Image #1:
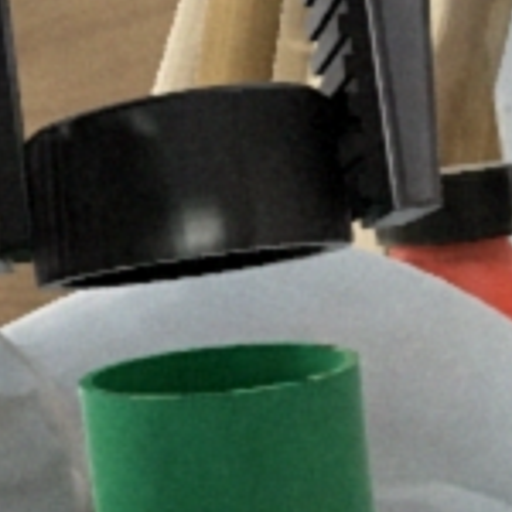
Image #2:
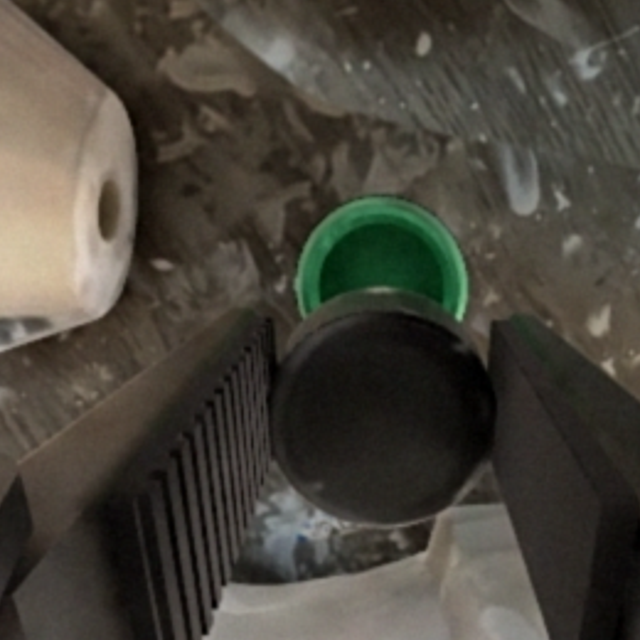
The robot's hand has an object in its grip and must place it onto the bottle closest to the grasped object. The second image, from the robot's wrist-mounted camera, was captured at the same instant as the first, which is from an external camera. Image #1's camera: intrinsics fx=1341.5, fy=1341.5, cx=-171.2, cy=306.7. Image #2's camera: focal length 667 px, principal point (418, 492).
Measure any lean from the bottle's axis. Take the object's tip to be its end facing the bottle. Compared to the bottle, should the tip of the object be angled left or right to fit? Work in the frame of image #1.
Left.
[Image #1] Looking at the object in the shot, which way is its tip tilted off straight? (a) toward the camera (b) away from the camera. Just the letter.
a
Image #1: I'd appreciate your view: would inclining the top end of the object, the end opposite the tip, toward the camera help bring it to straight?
Yes
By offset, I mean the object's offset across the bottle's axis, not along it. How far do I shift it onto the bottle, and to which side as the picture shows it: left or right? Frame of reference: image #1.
1 mm to the right
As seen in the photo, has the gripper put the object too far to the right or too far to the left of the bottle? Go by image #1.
It has put it too far to the left.
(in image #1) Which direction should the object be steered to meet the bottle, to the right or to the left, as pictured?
It should be steered to the right.
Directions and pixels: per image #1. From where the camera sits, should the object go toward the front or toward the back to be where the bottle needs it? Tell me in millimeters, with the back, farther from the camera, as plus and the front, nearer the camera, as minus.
-17 mm
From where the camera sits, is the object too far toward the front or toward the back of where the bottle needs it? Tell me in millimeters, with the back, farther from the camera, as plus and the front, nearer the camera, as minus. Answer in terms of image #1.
+17 mm
